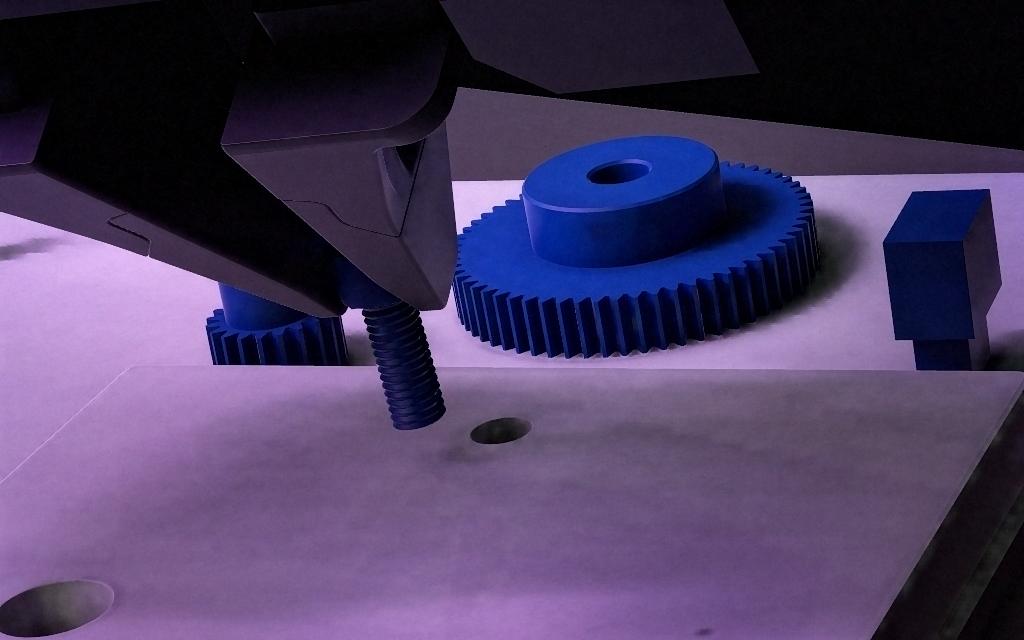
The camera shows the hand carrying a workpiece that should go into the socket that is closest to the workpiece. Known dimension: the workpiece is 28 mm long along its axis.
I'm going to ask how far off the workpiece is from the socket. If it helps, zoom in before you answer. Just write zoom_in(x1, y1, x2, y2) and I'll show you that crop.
zoom_in(260, 230, 590, 560)
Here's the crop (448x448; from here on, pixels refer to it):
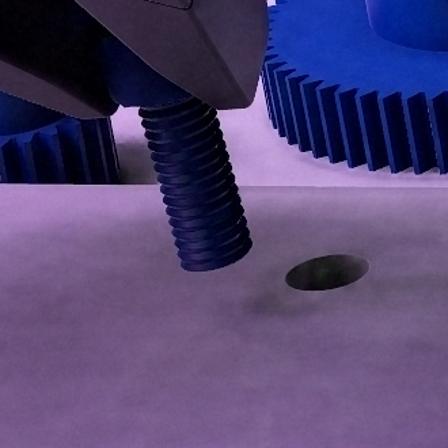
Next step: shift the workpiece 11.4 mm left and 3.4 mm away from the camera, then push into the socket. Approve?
Not yet. That move goes the wrong way. Tilt the workpiece's back end 4° right, pivoting on its leading end. Move the workpiece 11.4 mm right and 3.4 mm away from the camera. Then guide it straight in.
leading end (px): (216, 255)
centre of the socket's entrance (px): (327, 271)
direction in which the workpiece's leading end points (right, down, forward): [0.23, 0.91, 0.34]
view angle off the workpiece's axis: 69°
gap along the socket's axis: 5.7 mm
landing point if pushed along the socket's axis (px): (225, 303)
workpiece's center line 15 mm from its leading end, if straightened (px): (192, 127)
